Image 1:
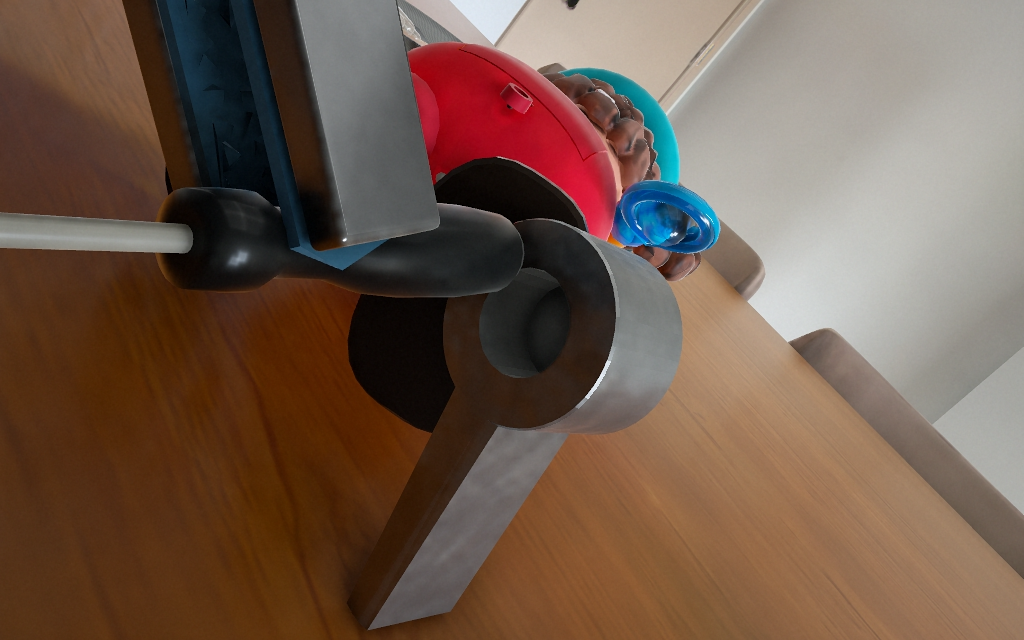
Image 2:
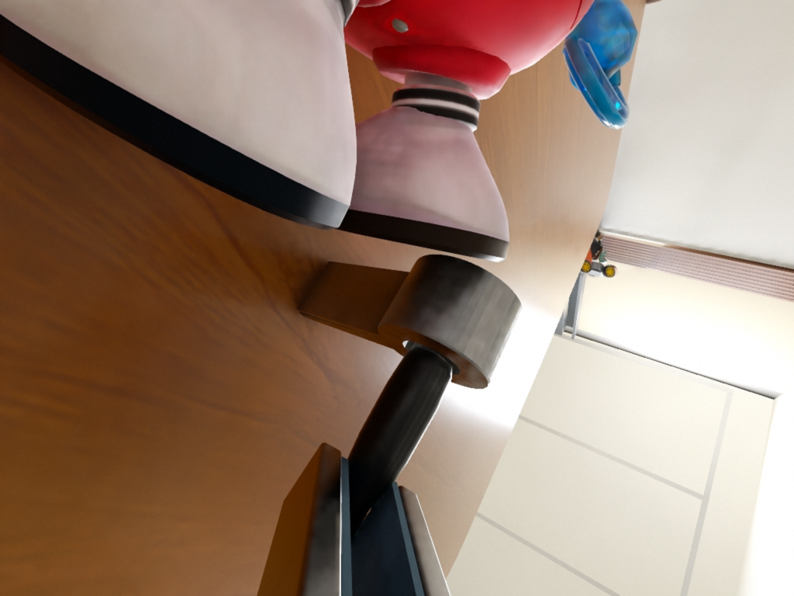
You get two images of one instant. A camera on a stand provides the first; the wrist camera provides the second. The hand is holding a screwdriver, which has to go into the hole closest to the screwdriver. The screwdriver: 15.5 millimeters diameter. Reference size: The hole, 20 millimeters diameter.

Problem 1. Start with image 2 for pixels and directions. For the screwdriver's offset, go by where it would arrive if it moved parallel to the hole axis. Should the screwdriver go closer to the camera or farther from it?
Farther

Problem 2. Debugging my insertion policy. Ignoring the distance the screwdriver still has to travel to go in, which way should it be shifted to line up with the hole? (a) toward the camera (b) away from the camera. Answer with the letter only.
b

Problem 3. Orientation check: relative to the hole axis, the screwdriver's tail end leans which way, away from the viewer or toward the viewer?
away

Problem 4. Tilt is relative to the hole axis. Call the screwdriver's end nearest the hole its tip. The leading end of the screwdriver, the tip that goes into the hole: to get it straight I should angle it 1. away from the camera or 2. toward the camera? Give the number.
1

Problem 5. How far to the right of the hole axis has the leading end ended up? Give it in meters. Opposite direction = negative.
+0.0006

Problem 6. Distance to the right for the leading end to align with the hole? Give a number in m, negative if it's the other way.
-0.0006

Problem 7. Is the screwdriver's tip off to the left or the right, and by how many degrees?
The right, 2°

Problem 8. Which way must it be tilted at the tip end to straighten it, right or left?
left
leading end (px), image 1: (500, 253)
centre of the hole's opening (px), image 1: (522, 322)
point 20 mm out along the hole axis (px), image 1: (451, 305)
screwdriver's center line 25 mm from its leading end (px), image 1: (412, 249)
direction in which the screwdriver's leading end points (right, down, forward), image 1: [0.55, -0.04, 0.83]
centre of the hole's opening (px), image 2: (431, 358)
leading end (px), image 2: (435, 352)
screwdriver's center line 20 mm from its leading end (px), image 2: (400, 416)
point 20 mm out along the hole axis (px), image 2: (400, 416)
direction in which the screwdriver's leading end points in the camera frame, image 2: [0.50, -0.85, 0.15]
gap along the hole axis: 0.0015 m
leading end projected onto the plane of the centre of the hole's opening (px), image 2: (438, 348)
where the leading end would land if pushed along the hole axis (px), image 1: (505, 255)
